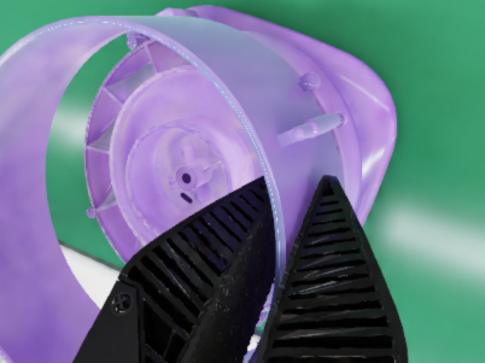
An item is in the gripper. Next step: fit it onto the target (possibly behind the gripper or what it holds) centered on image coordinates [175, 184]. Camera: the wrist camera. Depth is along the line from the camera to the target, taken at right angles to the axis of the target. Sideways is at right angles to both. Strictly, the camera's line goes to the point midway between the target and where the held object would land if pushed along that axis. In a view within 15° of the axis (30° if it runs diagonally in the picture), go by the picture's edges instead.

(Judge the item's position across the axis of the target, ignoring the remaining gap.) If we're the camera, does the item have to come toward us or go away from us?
away from us
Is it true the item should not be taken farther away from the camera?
No
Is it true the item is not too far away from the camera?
Yes
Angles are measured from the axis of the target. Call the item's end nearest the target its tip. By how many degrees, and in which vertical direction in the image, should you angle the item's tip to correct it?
3° up
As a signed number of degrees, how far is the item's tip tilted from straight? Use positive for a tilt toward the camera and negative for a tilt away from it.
-2°
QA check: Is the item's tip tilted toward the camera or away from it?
The tip is tilted 2° away from the camera.
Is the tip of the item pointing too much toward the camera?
No
